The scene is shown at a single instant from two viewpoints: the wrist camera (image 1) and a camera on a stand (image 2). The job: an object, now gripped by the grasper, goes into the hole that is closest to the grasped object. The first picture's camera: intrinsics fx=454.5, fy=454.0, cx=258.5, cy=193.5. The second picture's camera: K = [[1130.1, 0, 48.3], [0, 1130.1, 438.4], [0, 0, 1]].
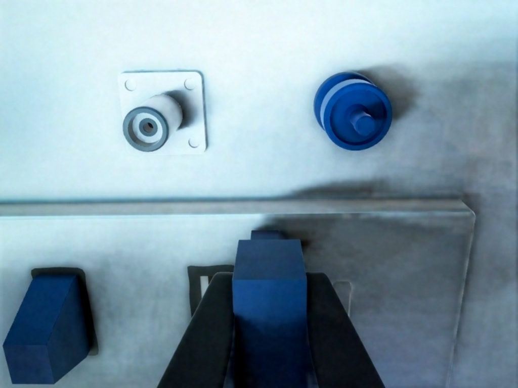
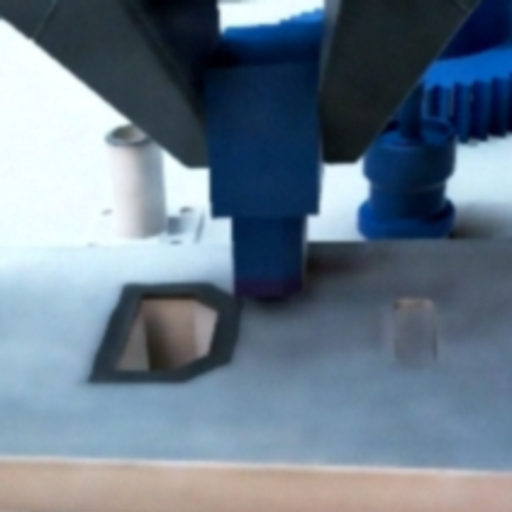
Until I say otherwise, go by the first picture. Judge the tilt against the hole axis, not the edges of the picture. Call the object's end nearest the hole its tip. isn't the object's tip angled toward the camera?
no
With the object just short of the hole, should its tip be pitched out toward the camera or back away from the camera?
Out toward the camera
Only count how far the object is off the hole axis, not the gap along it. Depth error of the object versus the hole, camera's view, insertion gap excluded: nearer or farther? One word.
nearer
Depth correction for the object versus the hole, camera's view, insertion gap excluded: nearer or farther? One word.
farther
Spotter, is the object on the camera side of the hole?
Yes
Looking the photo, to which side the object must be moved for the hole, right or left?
Left
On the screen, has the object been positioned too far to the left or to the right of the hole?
It has been positioned too far to the right.
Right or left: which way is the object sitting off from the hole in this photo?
right
